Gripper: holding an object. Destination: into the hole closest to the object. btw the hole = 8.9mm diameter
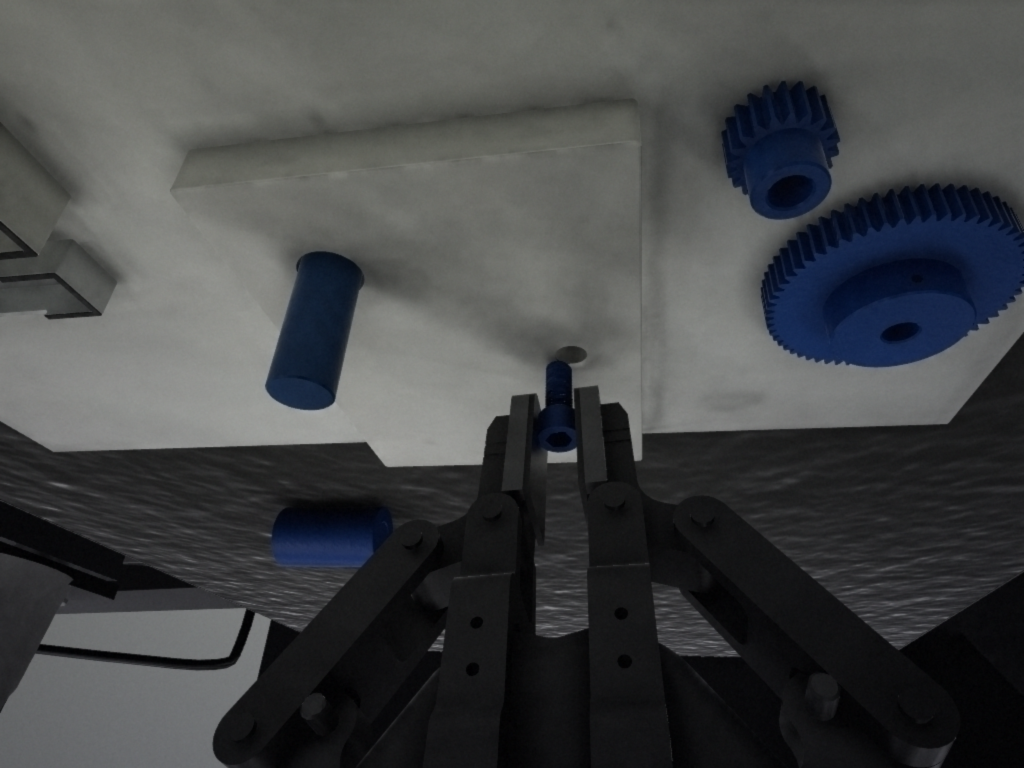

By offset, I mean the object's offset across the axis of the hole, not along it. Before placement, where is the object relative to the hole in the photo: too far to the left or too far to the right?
It's too far to the left.
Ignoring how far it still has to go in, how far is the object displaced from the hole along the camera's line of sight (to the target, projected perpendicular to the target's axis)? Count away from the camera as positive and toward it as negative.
+3.9 mm
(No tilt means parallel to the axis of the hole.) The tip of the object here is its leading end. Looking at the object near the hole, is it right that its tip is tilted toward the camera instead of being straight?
No
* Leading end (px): [558, 369]
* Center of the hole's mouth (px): [571, 355]
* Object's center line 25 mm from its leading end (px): [559, 435]
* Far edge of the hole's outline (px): [571, 363]
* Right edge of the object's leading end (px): [572, 369]
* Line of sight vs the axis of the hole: 56 degrees
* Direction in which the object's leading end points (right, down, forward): [0.04, -0.74, 0.67]
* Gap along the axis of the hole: 2.3 mm
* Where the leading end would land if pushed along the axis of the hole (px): [558, 362]
